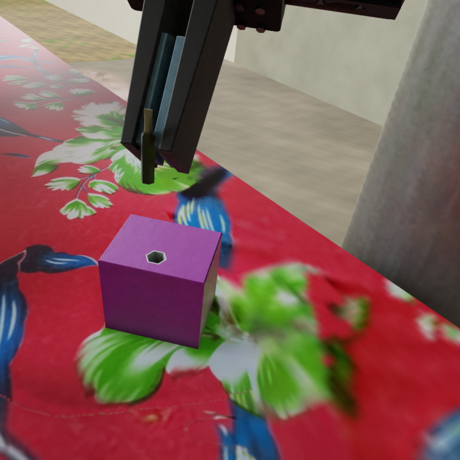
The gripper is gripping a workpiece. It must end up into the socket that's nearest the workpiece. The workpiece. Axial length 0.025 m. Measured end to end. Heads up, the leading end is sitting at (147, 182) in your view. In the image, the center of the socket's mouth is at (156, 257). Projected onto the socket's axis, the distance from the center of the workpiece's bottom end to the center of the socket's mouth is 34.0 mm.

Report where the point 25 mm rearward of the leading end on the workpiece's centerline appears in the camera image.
(148, 109)
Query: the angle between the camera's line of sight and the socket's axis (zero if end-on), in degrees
49°
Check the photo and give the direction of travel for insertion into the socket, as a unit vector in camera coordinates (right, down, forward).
[-0.11, 0.79, 0.60]
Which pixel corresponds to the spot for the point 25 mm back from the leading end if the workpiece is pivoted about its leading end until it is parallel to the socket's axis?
(146, 111)
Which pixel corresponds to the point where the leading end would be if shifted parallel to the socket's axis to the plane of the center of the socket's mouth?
(148, 257)
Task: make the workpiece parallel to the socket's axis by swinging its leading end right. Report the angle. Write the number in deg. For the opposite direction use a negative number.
1
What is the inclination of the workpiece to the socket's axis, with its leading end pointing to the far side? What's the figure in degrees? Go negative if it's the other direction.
-5
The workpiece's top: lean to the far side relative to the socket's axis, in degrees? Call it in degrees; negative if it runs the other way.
5
